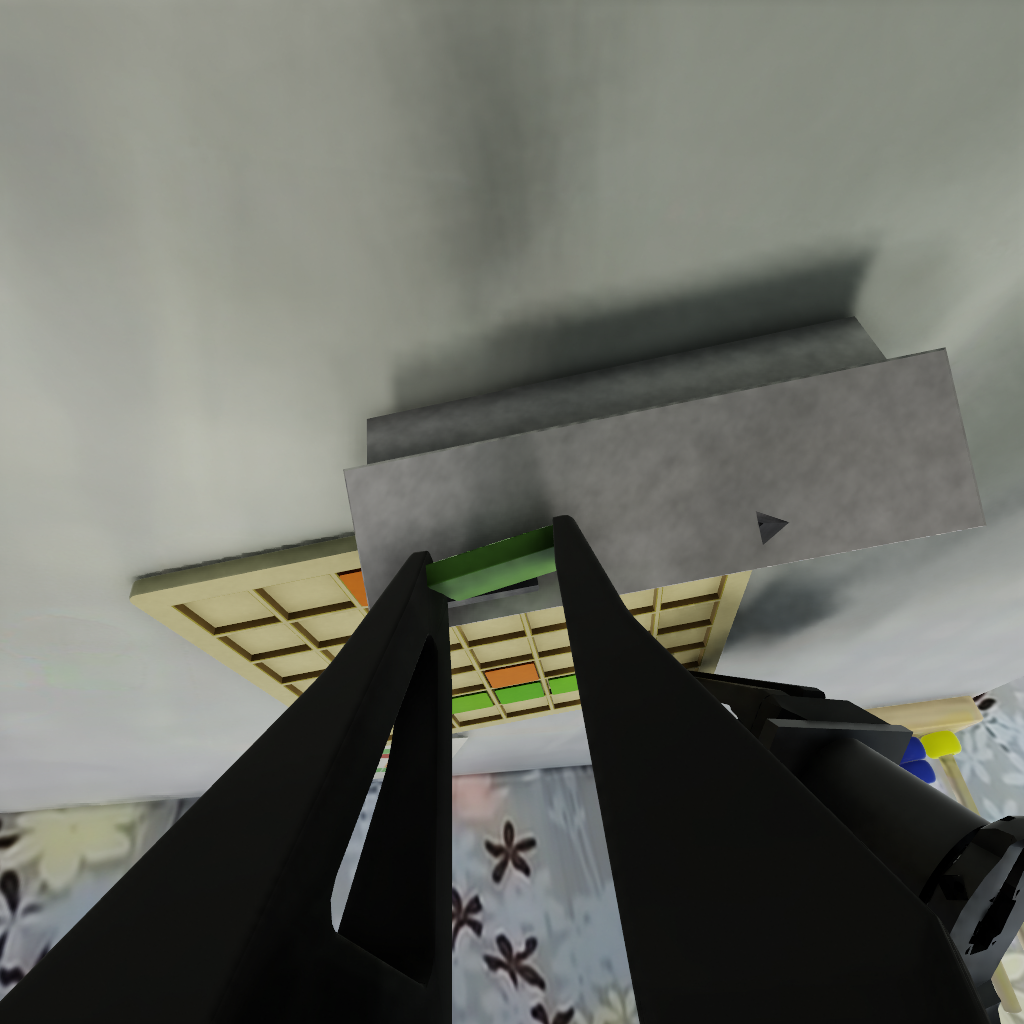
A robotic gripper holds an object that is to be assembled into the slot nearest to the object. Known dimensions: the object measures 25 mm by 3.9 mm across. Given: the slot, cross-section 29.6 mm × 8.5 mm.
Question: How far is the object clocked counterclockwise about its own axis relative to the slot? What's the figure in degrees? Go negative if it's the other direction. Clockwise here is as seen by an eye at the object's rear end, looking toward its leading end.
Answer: 7

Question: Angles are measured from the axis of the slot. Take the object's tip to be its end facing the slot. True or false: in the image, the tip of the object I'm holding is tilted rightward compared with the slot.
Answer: True

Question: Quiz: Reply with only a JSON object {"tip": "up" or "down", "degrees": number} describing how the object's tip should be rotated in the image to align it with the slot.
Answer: {"tip": "up", "degrees": 12}

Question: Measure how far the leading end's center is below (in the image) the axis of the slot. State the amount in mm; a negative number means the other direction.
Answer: -2.0

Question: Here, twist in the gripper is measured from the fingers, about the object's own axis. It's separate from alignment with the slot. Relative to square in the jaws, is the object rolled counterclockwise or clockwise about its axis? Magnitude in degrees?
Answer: counterclockwise, 9°
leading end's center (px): (511, 575)
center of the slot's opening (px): (468, 584)
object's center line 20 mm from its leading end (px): (495, 560)
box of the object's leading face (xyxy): [453, 548, 570, 602]
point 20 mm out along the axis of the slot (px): (454, 593)
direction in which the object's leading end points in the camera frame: [0.14, 0.24, 0.96]

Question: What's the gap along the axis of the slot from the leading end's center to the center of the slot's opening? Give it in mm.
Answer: Can't tell exactly when looking along the axis: roughly 0 to 4 mm. A look from the side would settle it.
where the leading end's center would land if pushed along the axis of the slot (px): (511, 574)
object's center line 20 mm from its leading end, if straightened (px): (505, 583)
